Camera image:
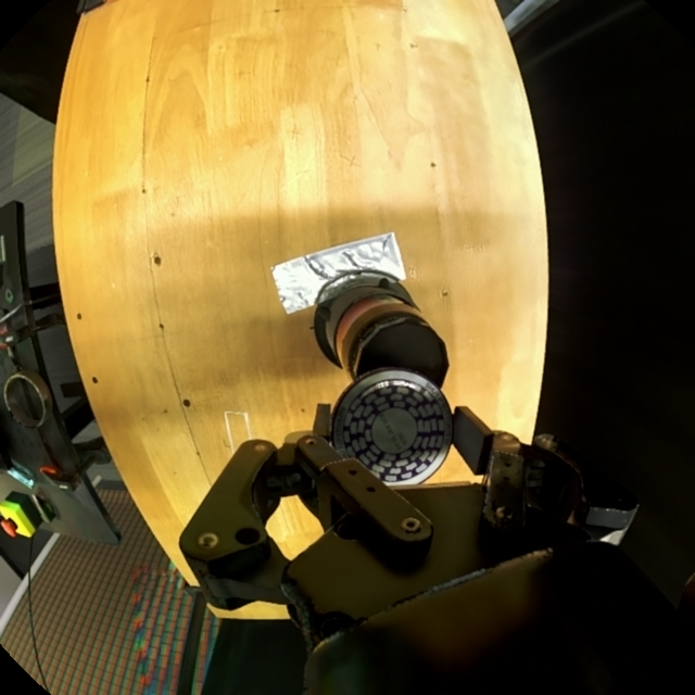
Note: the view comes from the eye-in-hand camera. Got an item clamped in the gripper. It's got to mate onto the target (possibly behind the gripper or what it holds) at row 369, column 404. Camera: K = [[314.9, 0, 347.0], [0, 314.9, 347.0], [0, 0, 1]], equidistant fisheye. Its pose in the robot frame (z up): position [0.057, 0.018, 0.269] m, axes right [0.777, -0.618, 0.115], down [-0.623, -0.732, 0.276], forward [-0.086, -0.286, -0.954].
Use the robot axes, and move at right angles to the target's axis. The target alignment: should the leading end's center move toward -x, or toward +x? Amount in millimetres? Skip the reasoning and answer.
+x, 26 mm
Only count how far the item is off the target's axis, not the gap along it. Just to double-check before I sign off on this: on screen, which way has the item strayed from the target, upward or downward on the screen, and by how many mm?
Downward, 22 mm
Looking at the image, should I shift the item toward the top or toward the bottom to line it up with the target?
Shift it toward the top of the image.
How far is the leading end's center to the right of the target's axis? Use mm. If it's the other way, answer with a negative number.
-15
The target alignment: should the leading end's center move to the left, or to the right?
right
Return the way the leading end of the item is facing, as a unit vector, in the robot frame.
[-0.22, -0.36, -0.91]
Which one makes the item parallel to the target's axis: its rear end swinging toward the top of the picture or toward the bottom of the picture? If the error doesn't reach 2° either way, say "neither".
down
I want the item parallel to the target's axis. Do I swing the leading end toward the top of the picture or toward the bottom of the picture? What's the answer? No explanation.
up
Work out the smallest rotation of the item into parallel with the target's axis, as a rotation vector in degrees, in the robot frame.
[21, -13, 0]
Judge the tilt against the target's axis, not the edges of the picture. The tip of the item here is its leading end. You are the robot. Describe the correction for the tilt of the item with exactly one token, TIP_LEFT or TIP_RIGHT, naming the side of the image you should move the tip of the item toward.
TIP_LEFT
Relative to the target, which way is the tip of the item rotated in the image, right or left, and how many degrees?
Right, 2.8 degrees
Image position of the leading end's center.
(391, 429)
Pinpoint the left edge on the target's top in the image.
(355, 371)
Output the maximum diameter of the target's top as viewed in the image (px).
96 px
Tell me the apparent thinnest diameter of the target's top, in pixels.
86 px
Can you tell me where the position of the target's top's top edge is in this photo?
(407, 320)
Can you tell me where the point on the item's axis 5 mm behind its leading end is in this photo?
(393, 430)
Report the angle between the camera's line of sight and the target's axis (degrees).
26.2°
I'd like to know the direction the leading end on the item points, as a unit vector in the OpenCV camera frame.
[-0.06, 0.15, 0.99]
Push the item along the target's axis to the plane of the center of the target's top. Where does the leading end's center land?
(379, 403)
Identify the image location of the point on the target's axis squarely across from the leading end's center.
(422, 390)
